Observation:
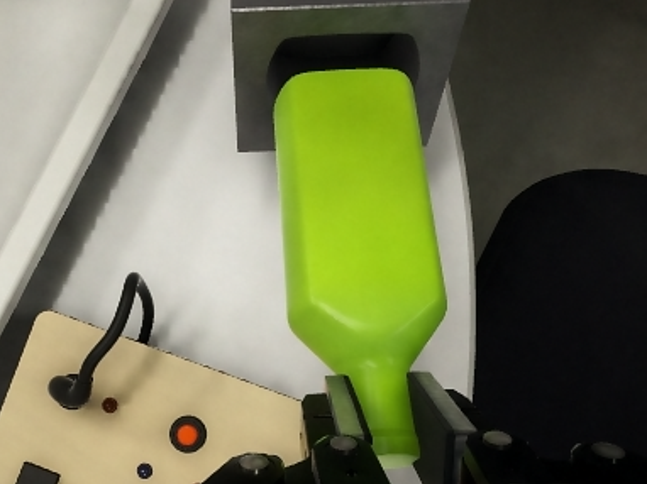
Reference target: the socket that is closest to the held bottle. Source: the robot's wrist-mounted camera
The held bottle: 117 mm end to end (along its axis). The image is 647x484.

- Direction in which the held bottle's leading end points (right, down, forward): [-0.02, -0.92, 0.38]
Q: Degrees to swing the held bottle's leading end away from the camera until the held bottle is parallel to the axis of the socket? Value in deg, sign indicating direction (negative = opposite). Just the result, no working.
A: 8
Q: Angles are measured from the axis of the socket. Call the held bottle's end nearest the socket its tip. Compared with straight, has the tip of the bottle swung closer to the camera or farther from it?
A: closer
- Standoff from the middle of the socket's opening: 4 mm
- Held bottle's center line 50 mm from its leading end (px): [356, 235]
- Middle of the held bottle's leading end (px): [341, 102]
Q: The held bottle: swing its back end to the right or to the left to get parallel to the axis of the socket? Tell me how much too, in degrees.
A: Right, 1 deg
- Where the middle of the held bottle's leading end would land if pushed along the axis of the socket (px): [340, 94]
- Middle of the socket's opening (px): [341, 80]
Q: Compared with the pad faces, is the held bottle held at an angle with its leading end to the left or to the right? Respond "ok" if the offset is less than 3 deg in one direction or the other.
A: ok
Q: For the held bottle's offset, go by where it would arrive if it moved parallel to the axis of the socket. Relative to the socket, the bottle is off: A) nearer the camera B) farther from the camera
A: B
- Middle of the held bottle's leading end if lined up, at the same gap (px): [342, 88]
